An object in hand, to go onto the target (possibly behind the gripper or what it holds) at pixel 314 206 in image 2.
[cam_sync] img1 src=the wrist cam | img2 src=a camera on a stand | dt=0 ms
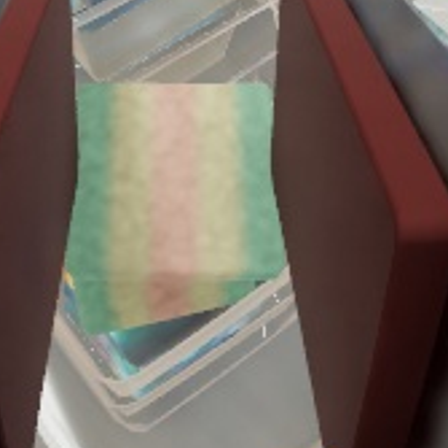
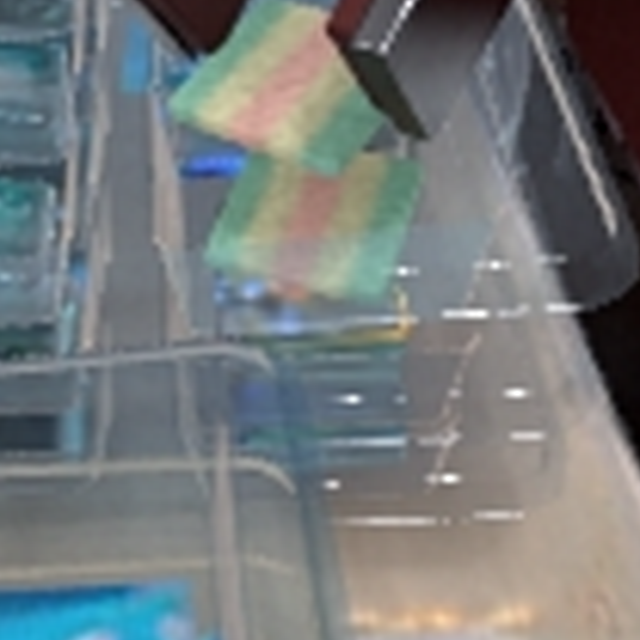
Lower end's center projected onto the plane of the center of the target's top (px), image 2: (301, 187)
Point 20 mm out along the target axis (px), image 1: (146, 148)
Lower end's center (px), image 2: (299, 89)
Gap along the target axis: 16 mm
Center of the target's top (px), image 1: (149, 230)

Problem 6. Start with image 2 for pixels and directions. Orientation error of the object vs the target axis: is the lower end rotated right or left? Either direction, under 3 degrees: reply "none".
none
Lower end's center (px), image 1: (174, 184)
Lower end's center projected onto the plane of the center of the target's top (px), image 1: (173, 244)
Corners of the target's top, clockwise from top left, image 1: (48, 169), (209, 135), (259, 291), (82, 333)

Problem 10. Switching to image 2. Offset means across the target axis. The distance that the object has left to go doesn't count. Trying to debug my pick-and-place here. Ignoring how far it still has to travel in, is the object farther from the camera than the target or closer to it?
Farther

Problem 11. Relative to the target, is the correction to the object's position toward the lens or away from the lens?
Toward the lens
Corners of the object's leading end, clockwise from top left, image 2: (266, 10), (433, 59), (337, 183), (166, 119)

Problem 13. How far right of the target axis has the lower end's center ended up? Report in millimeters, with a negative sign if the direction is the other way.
-2

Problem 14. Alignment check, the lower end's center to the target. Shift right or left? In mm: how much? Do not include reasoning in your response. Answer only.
Right, 2 mm
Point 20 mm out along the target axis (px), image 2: (313, 80)

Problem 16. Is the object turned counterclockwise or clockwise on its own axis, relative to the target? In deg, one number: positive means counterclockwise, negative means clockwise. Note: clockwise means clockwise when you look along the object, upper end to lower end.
-14

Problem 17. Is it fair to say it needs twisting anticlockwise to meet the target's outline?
Yes
